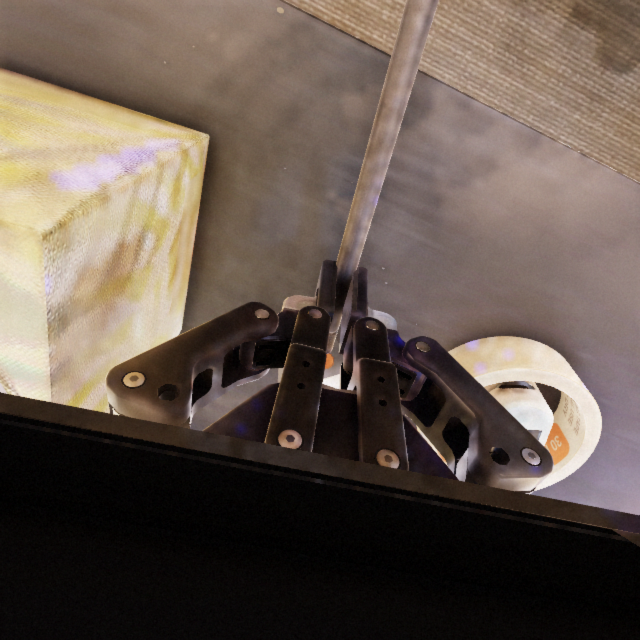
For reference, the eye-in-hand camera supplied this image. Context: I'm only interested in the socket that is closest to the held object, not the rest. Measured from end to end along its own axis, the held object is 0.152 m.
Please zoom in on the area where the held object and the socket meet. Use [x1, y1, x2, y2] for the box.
[260, 300, 360, 400]
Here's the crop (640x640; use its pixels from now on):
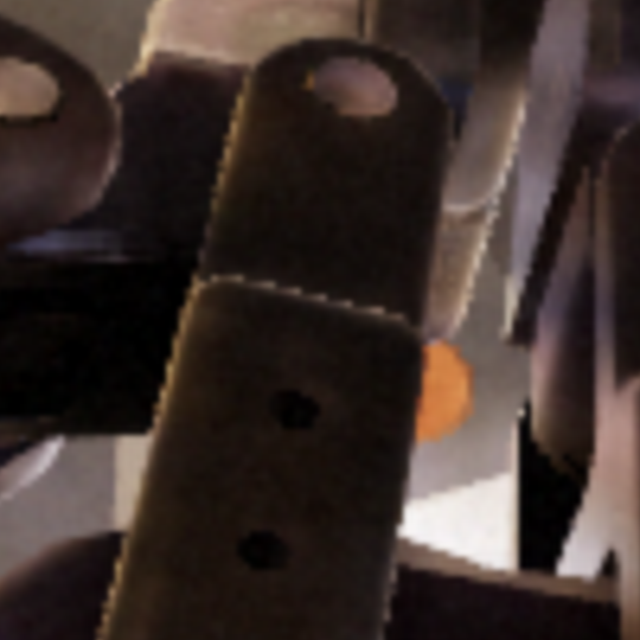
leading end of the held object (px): (402, 311)
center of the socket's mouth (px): (383, 378)
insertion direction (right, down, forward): [-0.10, 0.73, 0.68]
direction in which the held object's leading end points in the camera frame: [-0.20, 0.74, 0.64]
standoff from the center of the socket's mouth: 2.7 mm
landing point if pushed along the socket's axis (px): (398, 334)
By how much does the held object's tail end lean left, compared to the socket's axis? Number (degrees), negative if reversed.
-5.3
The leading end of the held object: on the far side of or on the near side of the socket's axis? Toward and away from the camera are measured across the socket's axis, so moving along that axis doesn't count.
far side
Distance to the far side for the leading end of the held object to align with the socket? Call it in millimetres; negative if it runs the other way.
-4.8
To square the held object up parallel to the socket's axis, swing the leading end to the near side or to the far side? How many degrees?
2.9° to the far side
